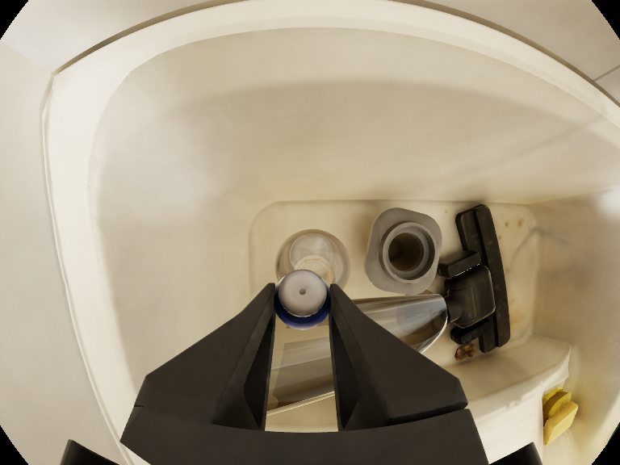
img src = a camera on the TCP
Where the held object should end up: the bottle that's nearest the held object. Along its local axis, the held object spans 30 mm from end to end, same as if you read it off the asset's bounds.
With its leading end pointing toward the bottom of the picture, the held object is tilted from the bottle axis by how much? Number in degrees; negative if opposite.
+23

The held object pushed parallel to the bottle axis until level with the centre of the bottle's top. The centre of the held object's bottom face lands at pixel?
(303, 296)

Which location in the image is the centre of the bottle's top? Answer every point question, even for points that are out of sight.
(313, 278)

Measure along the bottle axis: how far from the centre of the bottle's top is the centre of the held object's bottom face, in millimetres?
Unclear when looking along the axis: roughly 4 to 19 mm. A look from the side would settle it.

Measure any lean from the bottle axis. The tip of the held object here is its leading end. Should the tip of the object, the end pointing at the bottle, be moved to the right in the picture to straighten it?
Yes

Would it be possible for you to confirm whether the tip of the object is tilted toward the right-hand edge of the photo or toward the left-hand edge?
It is tilted toward the left-hand edge.

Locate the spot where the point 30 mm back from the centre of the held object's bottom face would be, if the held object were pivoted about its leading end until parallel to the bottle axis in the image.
(299, 323)

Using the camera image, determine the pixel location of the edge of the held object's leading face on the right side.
(329, 303)

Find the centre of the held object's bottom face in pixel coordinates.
(302, 303)

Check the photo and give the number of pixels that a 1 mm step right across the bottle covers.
1.8

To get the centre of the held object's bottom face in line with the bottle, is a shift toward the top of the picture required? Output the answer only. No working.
Yes

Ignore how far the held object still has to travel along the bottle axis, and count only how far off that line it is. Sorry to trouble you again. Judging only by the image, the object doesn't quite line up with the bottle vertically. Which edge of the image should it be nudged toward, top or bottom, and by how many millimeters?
Top, 9.8 mm

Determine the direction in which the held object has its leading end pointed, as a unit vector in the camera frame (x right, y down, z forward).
[-0.03, 0.42, 0.91]
